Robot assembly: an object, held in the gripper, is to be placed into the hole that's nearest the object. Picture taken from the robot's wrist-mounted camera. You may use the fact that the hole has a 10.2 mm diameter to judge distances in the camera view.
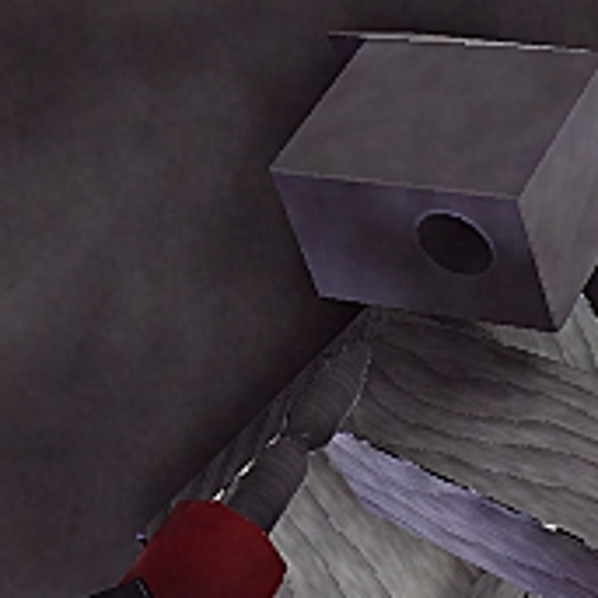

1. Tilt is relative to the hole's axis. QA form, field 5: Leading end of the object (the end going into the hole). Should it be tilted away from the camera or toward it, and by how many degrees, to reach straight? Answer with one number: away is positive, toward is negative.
-2°
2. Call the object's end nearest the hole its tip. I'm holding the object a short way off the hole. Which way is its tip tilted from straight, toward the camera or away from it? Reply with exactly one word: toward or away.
away
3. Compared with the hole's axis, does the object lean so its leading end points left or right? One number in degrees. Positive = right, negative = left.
1
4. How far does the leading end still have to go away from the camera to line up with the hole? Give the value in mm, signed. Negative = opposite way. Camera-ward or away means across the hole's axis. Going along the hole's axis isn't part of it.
-8
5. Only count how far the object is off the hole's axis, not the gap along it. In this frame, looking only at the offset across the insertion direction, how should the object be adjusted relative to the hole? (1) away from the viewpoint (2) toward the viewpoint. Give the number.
2
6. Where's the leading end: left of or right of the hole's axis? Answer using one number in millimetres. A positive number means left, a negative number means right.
3
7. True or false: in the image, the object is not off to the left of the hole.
False
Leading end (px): (363, 347)
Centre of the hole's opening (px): (454, 244)
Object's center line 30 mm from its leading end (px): (240, 529)
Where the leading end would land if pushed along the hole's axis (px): (415, 264)
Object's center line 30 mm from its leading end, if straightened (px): (242, 536)
